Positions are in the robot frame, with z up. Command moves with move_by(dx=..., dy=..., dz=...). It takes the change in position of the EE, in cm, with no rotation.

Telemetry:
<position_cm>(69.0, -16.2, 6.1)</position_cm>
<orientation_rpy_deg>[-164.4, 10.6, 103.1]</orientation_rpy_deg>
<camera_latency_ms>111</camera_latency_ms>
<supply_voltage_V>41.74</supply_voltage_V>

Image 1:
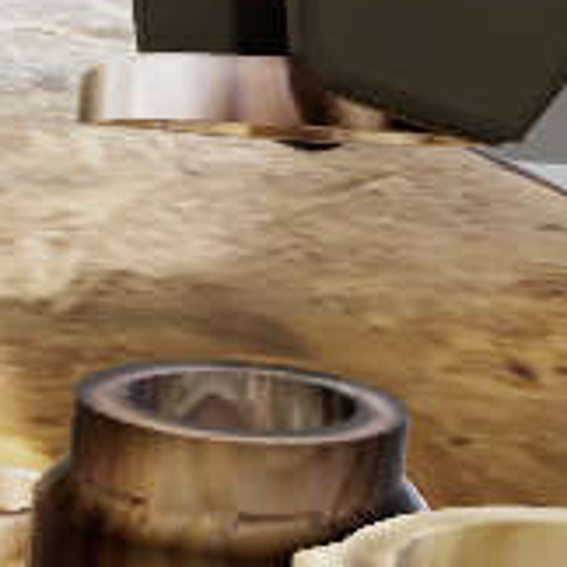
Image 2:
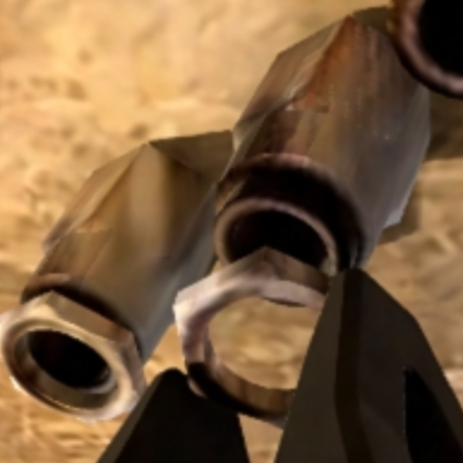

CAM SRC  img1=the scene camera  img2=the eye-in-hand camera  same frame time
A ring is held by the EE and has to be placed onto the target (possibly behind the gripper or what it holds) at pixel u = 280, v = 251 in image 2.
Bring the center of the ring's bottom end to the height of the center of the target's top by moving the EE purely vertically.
move_by(dx=0.0, dy=0.0, dz=-1.7)
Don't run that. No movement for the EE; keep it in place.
move_by(dx=0.0, dy=0.0, dz=0.0)
